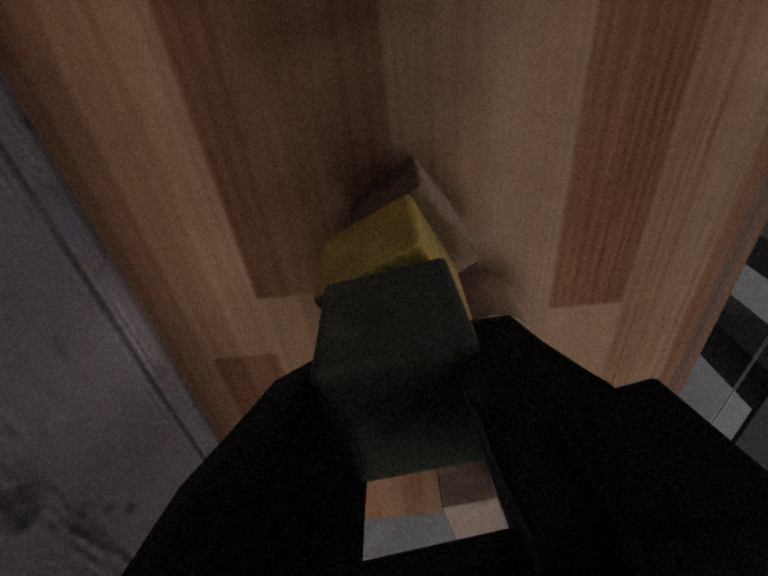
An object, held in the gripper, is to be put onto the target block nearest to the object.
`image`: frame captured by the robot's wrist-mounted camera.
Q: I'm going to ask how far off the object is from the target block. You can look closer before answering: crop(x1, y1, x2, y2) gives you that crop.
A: crop(250, 190, 560, 500)
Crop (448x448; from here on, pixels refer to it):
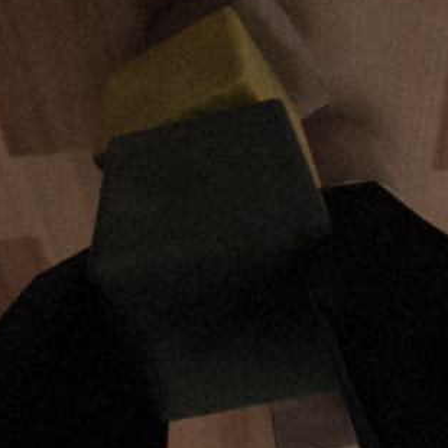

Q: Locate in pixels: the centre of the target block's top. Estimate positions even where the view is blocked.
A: (211, 182)

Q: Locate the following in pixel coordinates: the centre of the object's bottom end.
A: (213, 193)

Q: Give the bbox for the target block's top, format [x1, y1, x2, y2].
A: [87, 74, 328, 266]

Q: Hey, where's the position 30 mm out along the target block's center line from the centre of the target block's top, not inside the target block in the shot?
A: (226, 343)

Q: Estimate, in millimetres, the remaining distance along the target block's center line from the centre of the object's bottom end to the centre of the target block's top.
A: 2.6 mm

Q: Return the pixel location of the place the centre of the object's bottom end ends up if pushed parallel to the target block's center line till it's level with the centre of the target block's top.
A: (212, 182)

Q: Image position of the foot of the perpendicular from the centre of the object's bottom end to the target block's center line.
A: (212, 192)

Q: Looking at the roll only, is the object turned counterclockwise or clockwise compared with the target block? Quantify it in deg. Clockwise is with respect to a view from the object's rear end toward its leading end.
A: Clockwise, 19°

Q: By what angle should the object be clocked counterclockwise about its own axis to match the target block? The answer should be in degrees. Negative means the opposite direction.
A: 19

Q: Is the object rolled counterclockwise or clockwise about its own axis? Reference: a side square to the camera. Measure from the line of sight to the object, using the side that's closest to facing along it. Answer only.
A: Counterclockwise

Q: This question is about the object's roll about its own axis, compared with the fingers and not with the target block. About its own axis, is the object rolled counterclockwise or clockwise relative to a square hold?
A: Clockwise

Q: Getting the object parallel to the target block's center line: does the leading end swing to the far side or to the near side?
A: Near side

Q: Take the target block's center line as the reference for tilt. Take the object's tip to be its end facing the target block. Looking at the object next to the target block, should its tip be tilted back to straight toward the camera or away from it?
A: Its tip should be tilted back toward the camera.

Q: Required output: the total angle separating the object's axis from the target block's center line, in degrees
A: 5°
